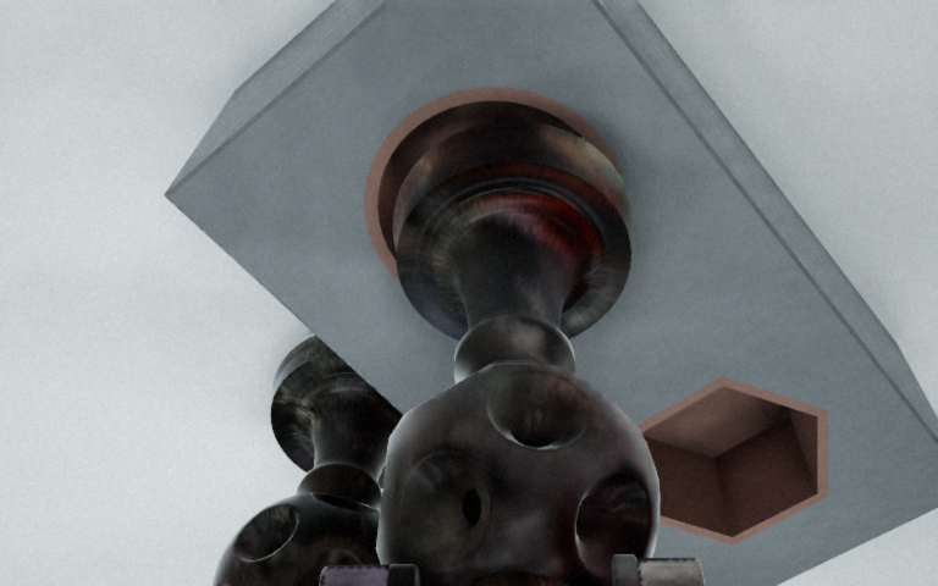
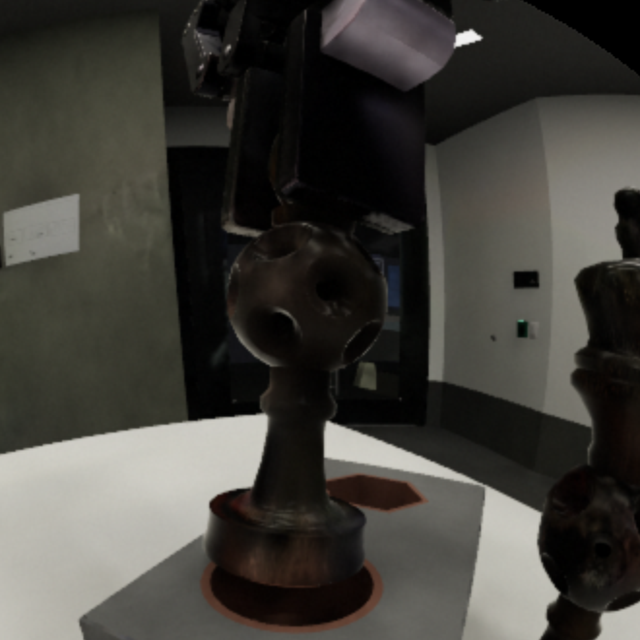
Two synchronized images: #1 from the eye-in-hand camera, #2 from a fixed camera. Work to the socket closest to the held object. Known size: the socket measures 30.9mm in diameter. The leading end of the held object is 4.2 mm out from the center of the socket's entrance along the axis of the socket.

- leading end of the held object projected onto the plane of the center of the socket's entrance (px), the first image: (512, 207)
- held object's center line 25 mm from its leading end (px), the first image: (516, 351)

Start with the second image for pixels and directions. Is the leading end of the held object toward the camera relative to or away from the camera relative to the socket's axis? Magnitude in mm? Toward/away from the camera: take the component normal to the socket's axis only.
1.9 mm away

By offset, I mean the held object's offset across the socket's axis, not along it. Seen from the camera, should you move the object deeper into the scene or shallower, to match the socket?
Shallower
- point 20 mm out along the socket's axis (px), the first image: (489, 291)
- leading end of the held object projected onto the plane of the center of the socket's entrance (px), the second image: (283, 572)
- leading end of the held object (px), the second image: (283, 552)

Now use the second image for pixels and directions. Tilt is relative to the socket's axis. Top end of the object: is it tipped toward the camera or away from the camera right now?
away

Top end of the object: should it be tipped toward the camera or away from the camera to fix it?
toward
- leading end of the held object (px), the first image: (512, 222)
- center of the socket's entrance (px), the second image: (291, 577)
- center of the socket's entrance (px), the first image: (494, 211)

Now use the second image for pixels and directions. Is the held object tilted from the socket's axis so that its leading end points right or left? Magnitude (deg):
4.8° left

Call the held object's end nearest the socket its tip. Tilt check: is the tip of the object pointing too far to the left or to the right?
left

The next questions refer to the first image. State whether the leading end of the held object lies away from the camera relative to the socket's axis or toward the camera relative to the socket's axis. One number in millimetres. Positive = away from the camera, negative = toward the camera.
-0.8

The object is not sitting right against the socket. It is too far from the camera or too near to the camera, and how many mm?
Too near to the camera, by 0.8 mm.
